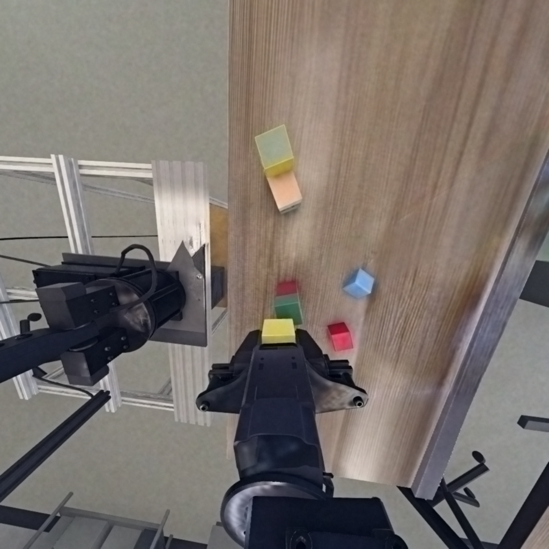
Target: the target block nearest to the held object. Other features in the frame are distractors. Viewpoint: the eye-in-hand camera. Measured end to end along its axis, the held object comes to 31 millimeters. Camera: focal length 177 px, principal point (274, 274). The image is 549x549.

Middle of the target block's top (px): (288, 315)
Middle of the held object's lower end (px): (278, 331)
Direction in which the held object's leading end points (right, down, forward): [0.02, -0.21, 0.98]
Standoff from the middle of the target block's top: 24 mm
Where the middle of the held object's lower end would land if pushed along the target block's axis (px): (279, 320)

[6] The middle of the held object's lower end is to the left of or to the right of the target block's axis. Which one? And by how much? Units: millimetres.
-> Left, 10 mm

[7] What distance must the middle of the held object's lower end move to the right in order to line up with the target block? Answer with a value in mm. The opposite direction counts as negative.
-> 10

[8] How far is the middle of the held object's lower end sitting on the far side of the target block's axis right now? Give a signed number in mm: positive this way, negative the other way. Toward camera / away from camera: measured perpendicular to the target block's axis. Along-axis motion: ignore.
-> 7

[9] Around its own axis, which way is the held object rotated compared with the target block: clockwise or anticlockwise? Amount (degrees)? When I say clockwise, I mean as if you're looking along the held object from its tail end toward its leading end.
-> Clockwise, 10.7°
